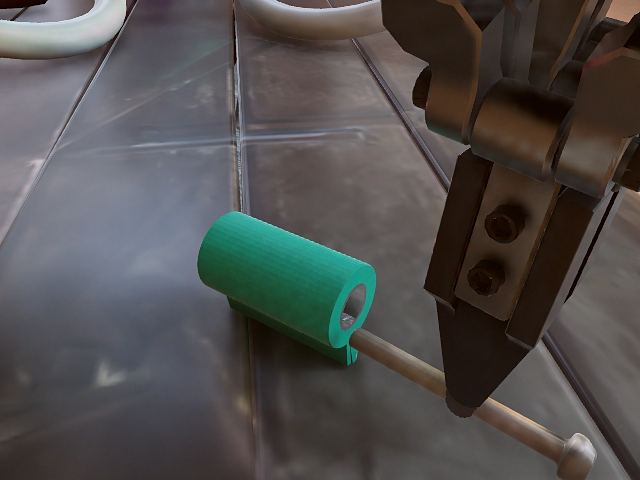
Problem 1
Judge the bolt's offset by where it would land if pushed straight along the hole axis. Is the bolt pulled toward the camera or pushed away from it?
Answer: pulled
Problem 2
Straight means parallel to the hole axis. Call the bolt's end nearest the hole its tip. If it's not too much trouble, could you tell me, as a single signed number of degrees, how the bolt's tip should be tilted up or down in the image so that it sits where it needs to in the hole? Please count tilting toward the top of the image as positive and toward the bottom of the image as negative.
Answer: -3.5°
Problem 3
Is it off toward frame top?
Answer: No
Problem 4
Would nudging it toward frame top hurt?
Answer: No
